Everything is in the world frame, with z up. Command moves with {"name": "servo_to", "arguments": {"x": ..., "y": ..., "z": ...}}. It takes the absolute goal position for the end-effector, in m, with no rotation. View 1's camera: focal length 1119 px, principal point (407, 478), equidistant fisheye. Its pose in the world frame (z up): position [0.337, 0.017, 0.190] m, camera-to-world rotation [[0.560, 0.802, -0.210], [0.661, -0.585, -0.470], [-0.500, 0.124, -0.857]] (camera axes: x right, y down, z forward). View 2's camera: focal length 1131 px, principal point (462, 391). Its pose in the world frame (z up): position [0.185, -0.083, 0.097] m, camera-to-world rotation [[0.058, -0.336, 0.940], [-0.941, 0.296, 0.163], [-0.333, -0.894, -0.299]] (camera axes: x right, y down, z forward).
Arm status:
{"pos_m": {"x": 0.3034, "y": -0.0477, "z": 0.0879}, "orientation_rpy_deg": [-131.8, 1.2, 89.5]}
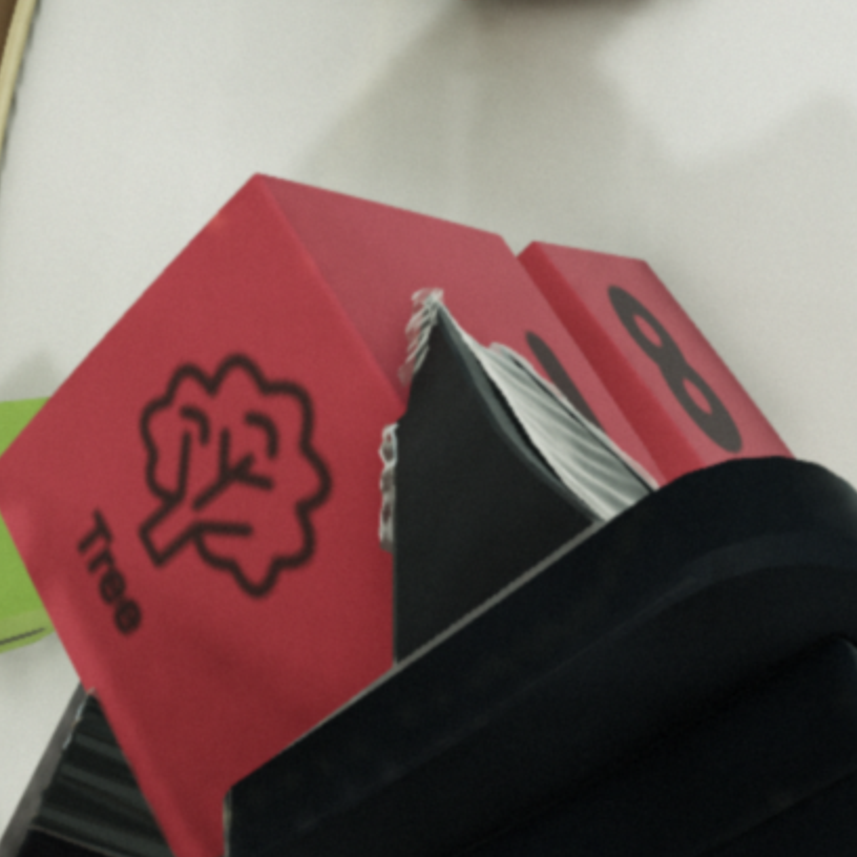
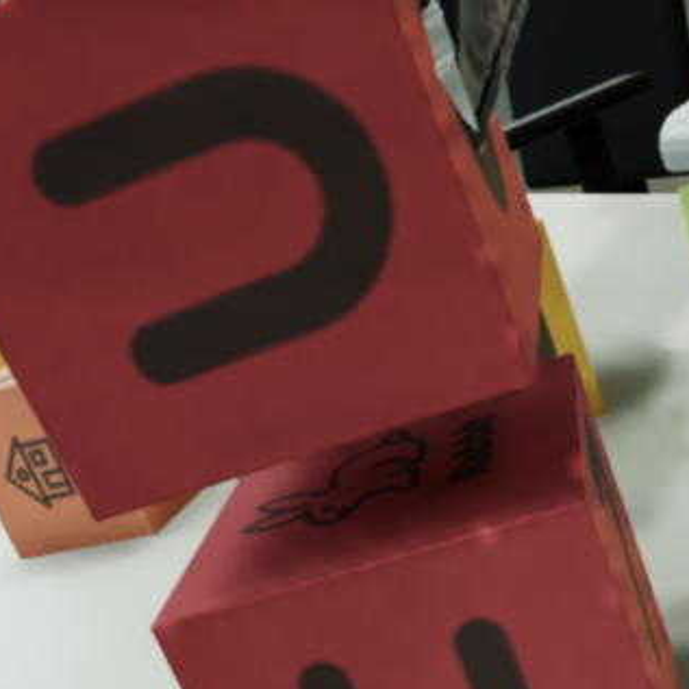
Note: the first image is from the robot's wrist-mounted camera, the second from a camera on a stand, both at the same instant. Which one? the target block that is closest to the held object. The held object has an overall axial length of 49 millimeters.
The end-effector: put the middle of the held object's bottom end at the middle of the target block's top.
{"name": "servo_to", "arguments": {"x": 0.3037, "y": -0.0475, "z": 0.0735}}
